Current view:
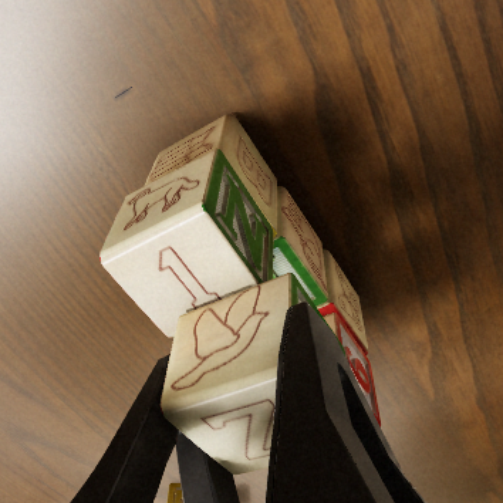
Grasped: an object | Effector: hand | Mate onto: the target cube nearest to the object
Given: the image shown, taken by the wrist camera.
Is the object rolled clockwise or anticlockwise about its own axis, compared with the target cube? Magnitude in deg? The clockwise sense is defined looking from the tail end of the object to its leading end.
2.2° clockwise
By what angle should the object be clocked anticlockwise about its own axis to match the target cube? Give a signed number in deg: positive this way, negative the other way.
2.2
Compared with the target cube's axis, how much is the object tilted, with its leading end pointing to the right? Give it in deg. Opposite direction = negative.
0.6
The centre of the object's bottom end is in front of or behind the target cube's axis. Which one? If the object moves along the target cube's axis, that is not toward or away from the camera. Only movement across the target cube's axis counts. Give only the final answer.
In front
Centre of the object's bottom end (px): (264, 331)
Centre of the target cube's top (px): (265, 289)
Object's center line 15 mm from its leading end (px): (262, 378)
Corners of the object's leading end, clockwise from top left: (179, 312), (290, 267), (345, 347), (242, 382)
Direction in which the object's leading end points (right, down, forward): [-0.04, -0.50, 0.87]
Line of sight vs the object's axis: 45.6°
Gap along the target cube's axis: 31.4 mm
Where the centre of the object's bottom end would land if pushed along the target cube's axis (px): (266, 254)
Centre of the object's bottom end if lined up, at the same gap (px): (263, 367)
